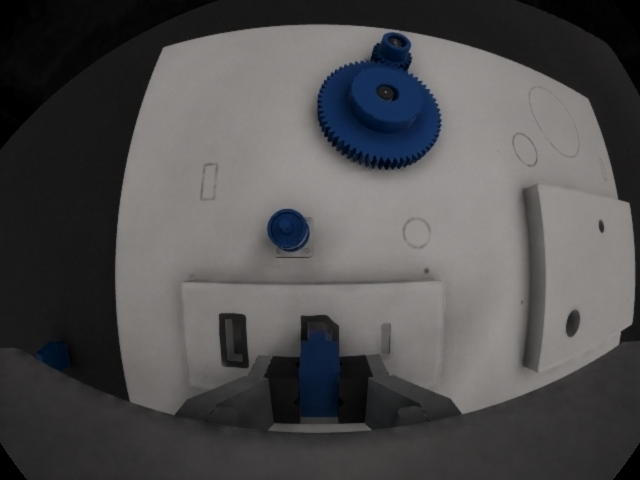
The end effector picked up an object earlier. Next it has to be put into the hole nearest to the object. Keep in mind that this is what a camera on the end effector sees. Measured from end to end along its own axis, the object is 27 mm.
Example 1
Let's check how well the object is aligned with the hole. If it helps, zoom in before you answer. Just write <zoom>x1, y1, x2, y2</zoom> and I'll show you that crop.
<zoom>240, 300, 360, 420</zoom>
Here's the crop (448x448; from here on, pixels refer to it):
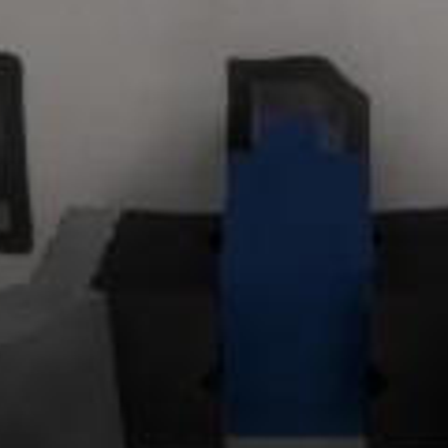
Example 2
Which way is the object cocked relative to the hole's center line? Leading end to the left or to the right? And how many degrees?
Right, 1°
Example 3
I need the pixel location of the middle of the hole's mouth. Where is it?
(298, 162)
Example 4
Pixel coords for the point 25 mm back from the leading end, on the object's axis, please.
(296, 347)
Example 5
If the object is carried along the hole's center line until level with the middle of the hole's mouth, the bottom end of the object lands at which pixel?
(296, 162)
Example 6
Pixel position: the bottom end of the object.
(296, 178)
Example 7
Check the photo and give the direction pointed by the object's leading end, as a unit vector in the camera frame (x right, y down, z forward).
[0.00, -0.22, 0.98]
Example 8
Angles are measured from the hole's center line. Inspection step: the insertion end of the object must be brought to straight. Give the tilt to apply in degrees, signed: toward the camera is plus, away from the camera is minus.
-19°
